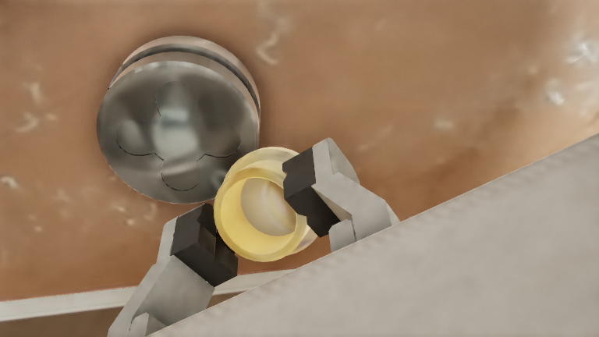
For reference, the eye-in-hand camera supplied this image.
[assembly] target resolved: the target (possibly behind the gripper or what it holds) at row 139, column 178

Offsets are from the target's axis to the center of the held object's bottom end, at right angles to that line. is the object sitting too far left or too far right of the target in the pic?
too far right

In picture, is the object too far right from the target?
Yes

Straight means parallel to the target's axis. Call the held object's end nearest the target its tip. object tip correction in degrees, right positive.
-20.3

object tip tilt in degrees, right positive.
20.3

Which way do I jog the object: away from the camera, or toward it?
toward

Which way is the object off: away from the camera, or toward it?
away

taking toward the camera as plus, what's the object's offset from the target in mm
-12.0 mm

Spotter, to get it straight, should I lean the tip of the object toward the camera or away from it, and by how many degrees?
Toward the camera, 16.5°

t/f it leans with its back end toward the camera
true

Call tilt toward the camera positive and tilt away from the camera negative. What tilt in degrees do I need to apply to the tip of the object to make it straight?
+16.5°
